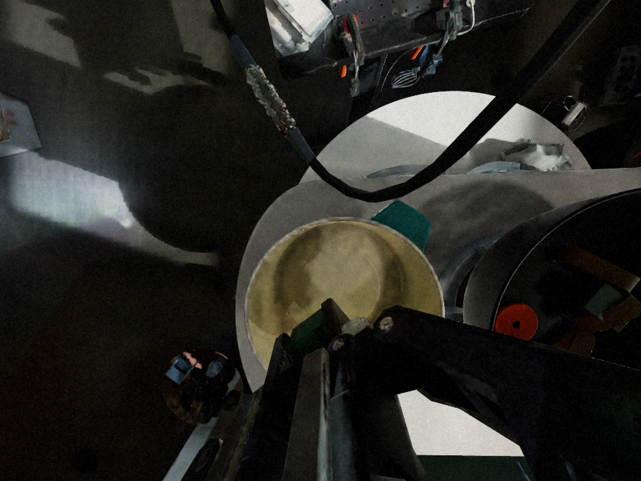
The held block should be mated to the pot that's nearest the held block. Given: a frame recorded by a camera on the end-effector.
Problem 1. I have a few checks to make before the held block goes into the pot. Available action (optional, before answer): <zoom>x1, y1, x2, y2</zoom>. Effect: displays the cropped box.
<zoom>200, 91, 590, 481</zoom>
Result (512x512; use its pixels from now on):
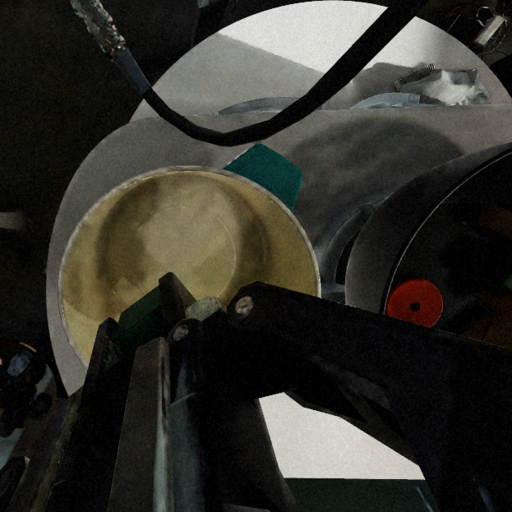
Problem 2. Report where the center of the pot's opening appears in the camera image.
(187, 297)
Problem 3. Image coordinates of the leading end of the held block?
(166, 320)
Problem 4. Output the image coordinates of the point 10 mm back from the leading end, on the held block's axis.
(166, 333)
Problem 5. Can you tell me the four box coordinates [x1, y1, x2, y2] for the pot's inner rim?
[61, 170, 315, 412]
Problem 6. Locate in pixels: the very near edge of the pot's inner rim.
(179, 170)
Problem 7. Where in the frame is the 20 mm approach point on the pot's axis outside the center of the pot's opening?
(190, 321)
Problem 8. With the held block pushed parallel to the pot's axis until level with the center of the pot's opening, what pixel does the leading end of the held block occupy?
(166, 318)
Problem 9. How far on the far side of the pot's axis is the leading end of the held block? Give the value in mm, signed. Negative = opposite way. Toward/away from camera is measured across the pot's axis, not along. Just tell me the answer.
10
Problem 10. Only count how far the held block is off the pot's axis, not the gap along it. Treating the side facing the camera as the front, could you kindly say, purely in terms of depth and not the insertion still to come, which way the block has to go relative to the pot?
Toward the front
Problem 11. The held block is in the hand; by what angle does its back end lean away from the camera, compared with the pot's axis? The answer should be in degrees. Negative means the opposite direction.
-1
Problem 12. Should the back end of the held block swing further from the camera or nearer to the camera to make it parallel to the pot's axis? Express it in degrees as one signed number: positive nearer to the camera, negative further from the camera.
-1
